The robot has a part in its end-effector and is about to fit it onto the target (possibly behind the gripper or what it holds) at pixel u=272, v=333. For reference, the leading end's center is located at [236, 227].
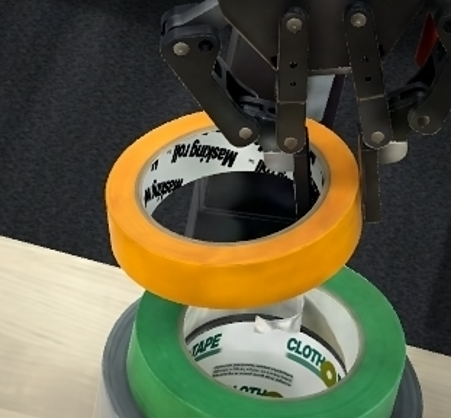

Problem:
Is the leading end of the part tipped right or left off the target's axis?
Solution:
Right
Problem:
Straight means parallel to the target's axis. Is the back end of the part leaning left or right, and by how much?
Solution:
Left, 13°
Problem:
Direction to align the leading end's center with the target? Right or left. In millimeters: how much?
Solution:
24.2 mm right
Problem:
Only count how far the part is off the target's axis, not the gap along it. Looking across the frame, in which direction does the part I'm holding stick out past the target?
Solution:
To the left.
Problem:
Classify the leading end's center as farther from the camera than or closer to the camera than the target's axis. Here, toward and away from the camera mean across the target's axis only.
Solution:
Farther
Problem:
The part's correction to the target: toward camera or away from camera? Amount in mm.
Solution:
Toward camera, 22.7 mm.
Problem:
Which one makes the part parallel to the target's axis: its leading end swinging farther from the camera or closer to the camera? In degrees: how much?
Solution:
1° farther
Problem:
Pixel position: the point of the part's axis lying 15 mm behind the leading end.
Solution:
[233, 199]
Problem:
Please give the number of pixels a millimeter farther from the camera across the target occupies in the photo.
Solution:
1.6
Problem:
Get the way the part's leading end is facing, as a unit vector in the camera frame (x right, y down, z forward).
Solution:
[0.08, 0.78, 0.62]
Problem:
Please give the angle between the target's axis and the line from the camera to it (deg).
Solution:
47
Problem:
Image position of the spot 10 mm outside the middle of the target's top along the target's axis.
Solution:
[275, 316]
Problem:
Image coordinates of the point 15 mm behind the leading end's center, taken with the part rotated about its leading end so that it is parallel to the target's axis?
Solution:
[241, 200]
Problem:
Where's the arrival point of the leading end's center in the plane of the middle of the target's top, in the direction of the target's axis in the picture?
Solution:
[224, 285]
